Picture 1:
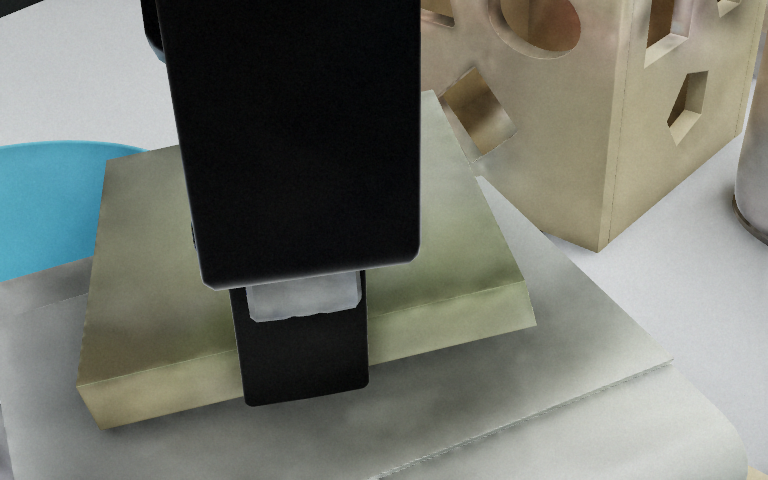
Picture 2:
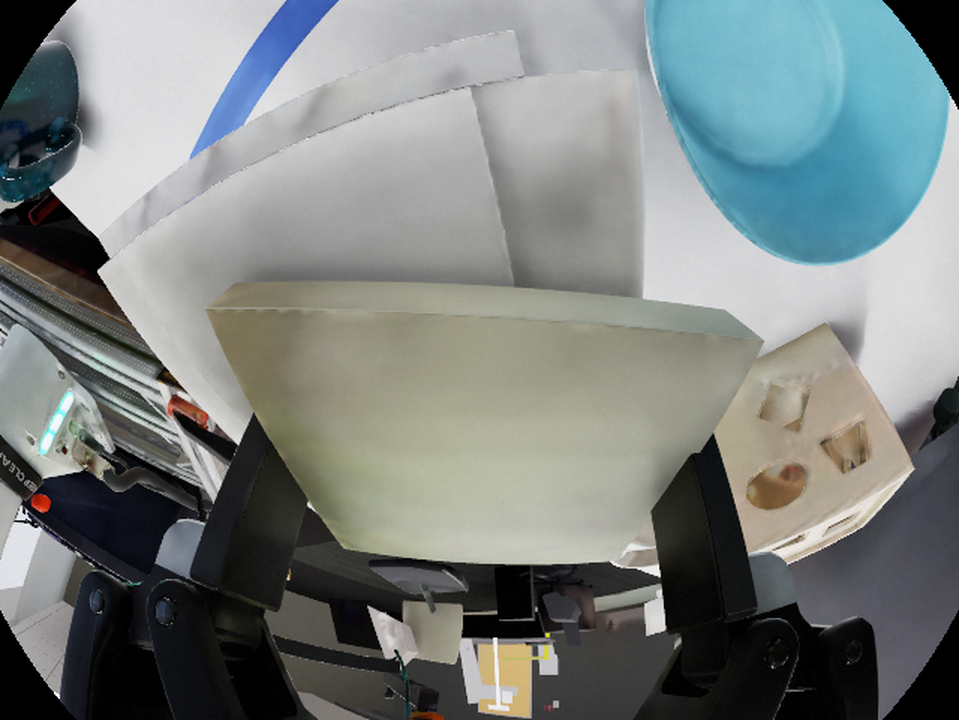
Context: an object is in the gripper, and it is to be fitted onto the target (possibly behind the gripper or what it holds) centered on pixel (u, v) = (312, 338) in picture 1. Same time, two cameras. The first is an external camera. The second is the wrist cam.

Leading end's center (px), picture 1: (301, 252)
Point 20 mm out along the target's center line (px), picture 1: (302, 253)
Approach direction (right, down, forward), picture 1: [0.05, 0.81, 0.58]
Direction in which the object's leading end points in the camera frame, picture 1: [0.13, 0.80, 0.58]
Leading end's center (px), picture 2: (477, 457)
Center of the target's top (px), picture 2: (370, 432)
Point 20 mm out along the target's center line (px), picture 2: (349, 518)
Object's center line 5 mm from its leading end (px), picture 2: (476, 478)
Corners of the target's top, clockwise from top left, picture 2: (111, 256), (473, 82), (555, 522), (352, 525)
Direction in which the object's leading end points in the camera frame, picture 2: [0.03, -0.64, 0.77]
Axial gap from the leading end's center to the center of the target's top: 3.7 mm
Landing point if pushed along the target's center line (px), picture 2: (478, 442)
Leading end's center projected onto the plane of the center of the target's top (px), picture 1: (302, 266)
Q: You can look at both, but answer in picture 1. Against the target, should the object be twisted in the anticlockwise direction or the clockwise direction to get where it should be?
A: anticlockwise
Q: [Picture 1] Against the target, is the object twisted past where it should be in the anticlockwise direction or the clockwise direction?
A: clockwise
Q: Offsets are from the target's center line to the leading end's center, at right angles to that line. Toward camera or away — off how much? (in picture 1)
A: 23.5 mm away from the camera.
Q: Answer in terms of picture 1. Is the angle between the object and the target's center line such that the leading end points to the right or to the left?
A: Right
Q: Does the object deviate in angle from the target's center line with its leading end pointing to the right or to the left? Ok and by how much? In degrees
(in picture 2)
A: 0 deg
